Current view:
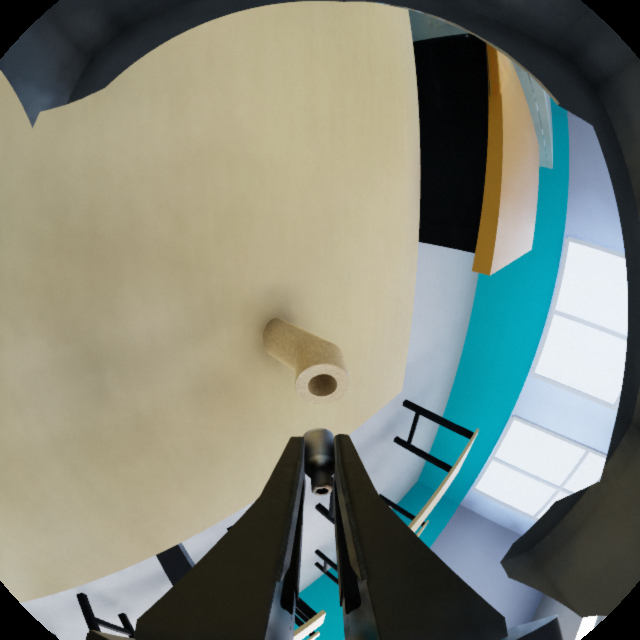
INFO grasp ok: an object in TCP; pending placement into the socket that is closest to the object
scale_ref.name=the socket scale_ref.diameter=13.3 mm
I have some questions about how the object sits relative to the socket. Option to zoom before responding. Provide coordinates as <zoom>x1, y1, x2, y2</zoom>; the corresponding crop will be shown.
<zoom>210, 350, 400, 540</zoom>
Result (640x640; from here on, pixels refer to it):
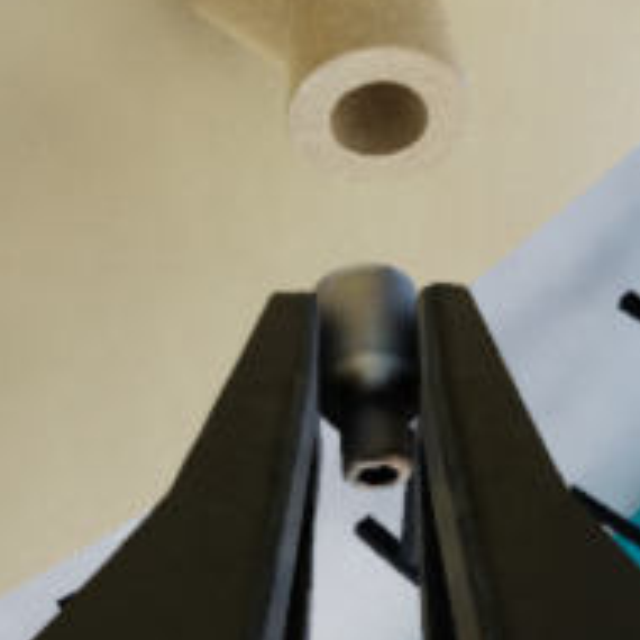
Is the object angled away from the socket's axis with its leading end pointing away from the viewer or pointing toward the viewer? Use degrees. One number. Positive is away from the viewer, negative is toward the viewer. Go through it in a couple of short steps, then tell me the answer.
If it were straight, the object would be seen about 52° from end-on
It's seen about 52° from end-on
Its tail end leans 52 - 52 = 0°
So: 0
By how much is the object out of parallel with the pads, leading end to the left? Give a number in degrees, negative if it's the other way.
4
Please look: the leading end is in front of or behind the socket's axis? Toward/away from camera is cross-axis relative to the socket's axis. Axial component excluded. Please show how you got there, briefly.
Leading end at [363, 293], socket at [379, 120]
Gap along the axis ≈ 26.9 mm
Pushed straight in, it lands at [350, 132]
Its miss has a component of 10.1 px away from the viewer
Scale that way ≈ 5.56 px/mm
Offset = 10.1 / 5.56 = 1.8 mm
So: behind
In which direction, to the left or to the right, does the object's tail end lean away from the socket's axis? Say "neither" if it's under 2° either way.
neither
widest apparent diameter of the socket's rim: 99 px
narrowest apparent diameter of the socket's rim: 74 px
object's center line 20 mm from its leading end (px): [376, 446]
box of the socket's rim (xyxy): [329, 81, 428, 156]
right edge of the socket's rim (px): [430, 115]
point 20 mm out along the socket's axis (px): [392, 234]
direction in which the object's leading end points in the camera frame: [-0.07, -0.47, 0.88]
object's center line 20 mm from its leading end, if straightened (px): [375, 447]
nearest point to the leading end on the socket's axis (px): [397, 280]
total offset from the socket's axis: 4.3 mm
